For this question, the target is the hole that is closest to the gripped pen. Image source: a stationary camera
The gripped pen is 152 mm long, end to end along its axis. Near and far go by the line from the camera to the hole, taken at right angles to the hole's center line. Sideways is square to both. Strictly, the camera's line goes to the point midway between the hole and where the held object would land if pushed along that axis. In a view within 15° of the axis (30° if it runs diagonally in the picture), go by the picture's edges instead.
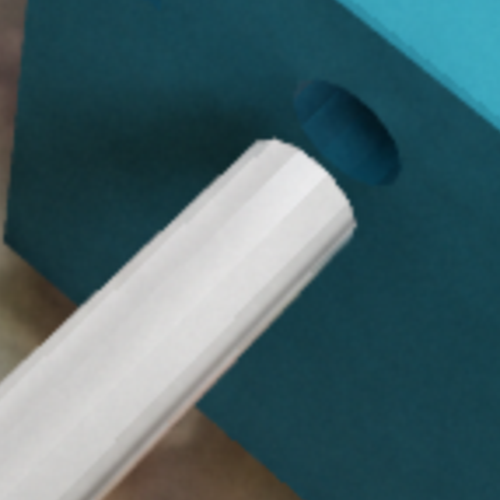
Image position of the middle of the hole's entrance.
(346, 133)
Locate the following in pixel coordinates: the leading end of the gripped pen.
(303, 191)
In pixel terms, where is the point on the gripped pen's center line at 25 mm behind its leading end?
(49, 444)
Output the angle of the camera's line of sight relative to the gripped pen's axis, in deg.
65°
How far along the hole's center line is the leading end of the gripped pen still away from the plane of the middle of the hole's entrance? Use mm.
7.6 mm
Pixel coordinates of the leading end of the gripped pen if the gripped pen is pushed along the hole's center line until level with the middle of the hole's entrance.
(366, 127)
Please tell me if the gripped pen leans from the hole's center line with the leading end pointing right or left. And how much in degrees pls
0°
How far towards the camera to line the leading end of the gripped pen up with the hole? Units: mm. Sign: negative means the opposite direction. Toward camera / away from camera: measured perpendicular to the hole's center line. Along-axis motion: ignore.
-3.0
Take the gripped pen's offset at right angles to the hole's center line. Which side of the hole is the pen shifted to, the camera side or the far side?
The camera side, 3.0 mm.
